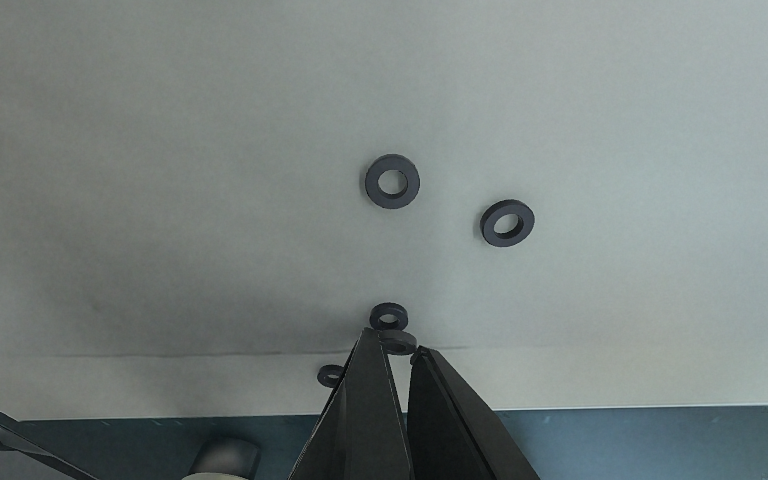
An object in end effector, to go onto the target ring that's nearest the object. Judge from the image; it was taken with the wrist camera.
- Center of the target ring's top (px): [388, 322]
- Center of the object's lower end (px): [396, 338]
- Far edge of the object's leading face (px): [396, 346]
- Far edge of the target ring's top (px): [389, 335]
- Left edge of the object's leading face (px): [375, 336]
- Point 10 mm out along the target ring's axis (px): [388, 360]
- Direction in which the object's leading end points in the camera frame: [0.12, -0.73, 0.67]
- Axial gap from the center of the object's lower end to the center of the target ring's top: 4.6 mm
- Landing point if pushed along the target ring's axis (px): [395, 322]
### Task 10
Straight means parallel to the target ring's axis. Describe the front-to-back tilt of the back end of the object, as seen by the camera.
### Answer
Leaning away from the camera
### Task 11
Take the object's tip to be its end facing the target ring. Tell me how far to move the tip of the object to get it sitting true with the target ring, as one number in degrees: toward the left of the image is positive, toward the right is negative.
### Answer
6°
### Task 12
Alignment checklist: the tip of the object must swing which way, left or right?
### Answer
left
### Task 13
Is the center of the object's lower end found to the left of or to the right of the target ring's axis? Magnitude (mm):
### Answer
Right, 1.7 mm
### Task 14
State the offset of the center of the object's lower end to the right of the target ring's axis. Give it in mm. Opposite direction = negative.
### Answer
1.7
